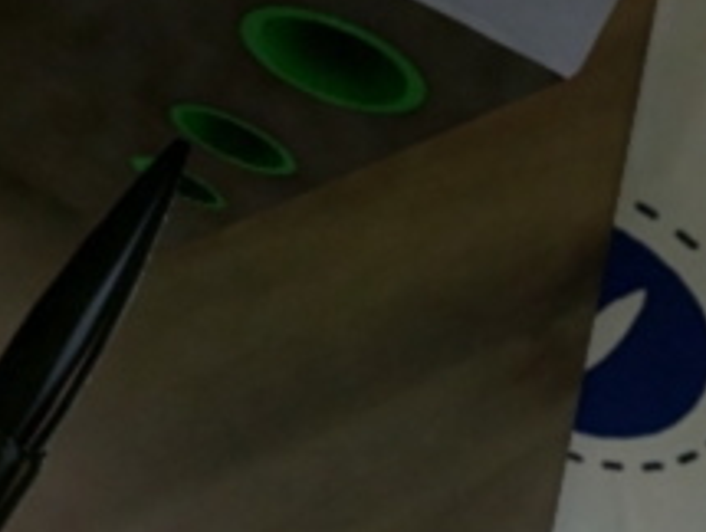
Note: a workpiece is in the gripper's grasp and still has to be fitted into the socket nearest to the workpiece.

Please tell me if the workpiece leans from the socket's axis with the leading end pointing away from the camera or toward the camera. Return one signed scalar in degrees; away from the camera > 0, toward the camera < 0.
-5

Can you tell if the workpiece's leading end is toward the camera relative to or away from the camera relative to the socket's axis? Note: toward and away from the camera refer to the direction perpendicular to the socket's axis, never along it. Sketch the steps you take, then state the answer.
Leading end at [186, 138], socket at [231, 140]
Gap along the axis ≈ 2.8 mm
Pushed straight in, it lands at [198, 116]
Its miss has a component of 6.8 px toward the camera
Scale that way ≈ 2.7 px/mm
Offset = 6.8 / 2.7 = 2.5 mm
Final answer: Toward

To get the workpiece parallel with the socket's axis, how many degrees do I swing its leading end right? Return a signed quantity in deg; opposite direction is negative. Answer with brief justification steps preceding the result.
Leading end at [186, 138]
30 mm back along its center line: [43, 369]
If it were straight, that would be at [55, 377]
The difference has a component of 14.7 px left
At about 9.06 px/mm, that's 14.7 / 9.06 = 1.6 mm
Its rear end leans asin(1.6 / 30) = 3° that way, so its leading end points right
Final answer: -3

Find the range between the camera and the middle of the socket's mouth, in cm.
11.0 cm
